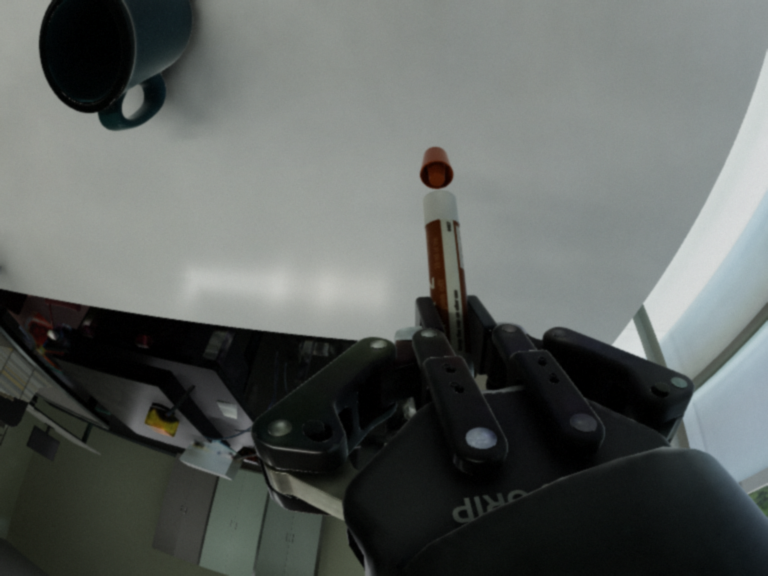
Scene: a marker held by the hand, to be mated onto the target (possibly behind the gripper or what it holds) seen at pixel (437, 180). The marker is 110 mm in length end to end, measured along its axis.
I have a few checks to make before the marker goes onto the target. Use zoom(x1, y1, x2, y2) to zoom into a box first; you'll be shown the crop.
zoom(400, 160, 500, 260)
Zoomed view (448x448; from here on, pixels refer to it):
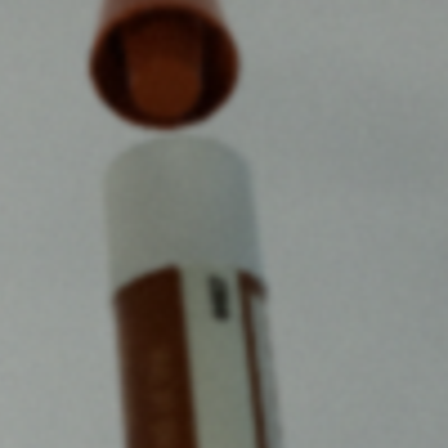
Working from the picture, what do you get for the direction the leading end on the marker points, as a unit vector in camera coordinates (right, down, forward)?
[-0.02, -0.94, 0.33]
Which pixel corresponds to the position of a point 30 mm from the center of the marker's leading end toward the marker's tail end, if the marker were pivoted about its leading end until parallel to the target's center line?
[184, 338]
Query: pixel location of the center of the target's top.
[165, 89]
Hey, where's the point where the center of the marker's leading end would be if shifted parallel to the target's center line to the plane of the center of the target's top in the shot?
[171, 101]
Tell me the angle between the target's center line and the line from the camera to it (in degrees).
30.1°
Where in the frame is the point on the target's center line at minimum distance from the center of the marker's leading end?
[170, 163]
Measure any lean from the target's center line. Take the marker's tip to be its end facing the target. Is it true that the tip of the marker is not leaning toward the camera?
No
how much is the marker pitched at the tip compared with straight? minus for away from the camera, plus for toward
+24.0°
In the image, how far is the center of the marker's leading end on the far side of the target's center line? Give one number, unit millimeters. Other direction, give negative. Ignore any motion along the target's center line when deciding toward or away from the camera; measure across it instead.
+1.7
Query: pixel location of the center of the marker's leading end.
[175, 175]
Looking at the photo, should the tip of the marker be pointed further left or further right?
It should be pointed further right.
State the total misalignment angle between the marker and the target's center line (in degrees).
24.1°
